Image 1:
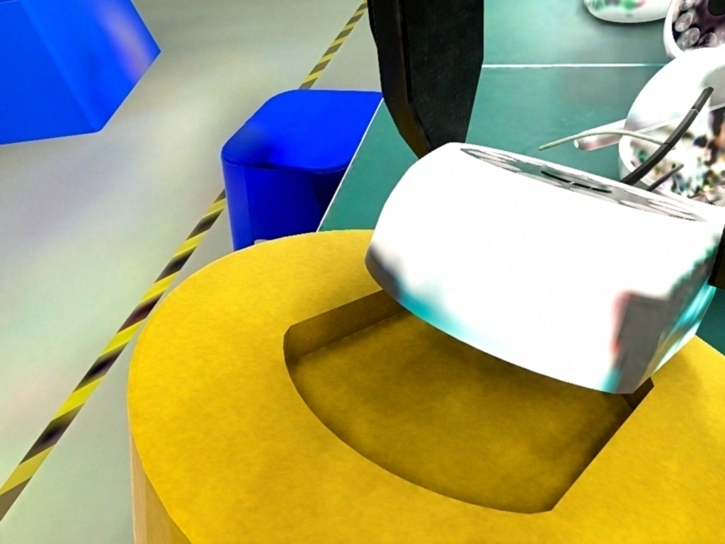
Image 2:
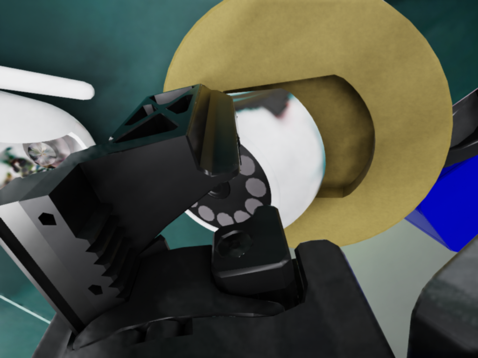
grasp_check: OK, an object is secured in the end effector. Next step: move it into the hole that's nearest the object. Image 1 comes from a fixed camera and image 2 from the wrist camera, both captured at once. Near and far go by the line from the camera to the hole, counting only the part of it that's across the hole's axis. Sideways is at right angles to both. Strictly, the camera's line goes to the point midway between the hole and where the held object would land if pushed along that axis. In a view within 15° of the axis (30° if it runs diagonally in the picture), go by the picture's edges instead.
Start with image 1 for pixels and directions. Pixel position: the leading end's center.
[531, 300]
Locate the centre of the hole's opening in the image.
[472, 356]
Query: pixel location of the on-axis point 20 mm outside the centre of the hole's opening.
[495, 276]
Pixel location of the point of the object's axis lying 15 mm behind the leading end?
[553, 240]
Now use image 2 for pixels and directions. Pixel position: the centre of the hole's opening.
[284, 146]
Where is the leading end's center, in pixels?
[243, 153]
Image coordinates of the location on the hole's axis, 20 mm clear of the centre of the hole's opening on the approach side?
[276, 165]
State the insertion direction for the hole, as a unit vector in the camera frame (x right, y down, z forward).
[0.32, -0.52, 0.79]
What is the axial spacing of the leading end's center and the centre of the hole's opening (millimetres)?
9.2
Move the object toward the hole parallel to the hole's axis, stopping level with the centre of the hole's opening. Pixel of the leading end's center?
[249, 145]
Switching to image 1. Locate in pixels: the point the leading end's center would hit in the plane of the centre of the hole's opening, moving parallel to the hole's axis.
[520, 332]
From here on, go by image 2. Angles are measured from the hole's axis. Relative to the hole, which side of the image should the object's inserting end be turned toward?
Left
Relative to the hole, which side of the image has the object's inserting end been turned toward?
Right
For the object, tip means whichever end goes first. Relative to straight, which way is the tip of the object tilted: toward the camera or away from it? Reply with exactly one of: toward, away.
toward
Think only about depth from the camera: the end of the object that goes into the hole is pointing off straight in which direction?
Toward the camera
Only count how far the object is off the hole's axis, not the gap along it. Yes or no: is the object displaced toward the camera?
No
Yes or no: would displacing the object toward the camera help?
Yes
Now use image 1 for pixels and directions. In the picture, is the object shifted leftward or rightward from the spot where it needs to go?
It's shifted rightward.
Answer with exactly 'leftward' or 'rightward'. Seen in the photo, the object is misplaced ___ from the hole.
rightward
